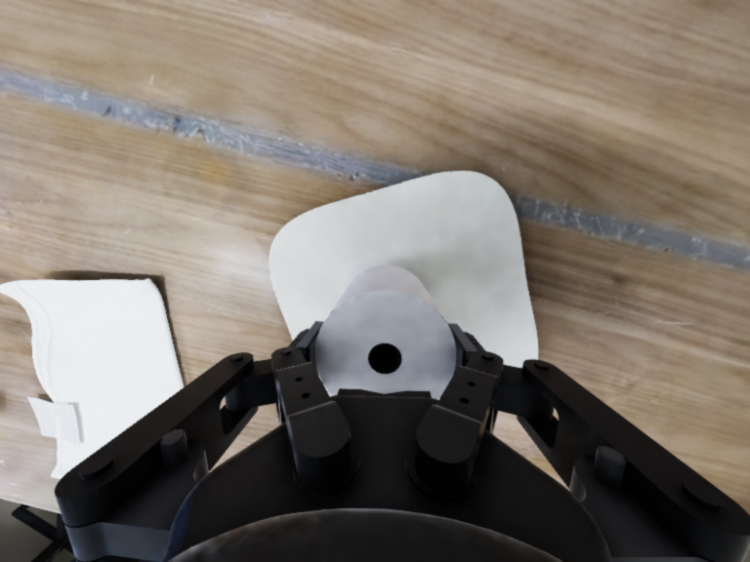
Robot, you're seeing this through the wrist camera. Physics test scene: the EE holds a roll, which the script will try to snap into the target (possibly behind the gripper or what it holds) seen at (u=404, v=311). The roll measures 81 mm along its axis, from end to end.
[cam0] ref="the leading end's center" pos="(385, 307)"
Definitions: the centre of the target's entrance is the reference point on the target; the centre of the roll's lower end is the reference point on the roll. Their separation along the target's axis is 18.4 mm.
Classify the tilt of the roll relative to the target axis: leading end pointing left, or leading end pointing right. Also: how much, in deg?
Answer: right, 1°
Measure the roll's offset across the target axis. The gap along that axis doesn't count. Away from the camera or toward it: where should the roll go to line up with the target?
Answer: Away from it
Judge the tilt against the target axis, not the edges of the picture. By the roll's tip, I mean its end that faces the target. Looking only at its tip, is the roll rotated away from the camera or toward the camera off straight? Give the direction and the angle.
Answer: Toward the camera, 2°
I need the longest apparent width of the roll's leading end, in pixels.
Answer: 86 px
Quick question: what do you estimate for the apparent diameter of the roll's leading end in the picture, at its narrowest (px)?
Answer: 82 px
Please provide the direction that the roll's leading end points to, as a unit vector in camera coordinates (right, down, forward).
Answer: [0.05, -0.21, 0.98]
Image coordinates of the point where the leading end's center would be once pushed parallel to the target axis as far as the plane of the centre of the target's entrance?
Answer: (385, 301)
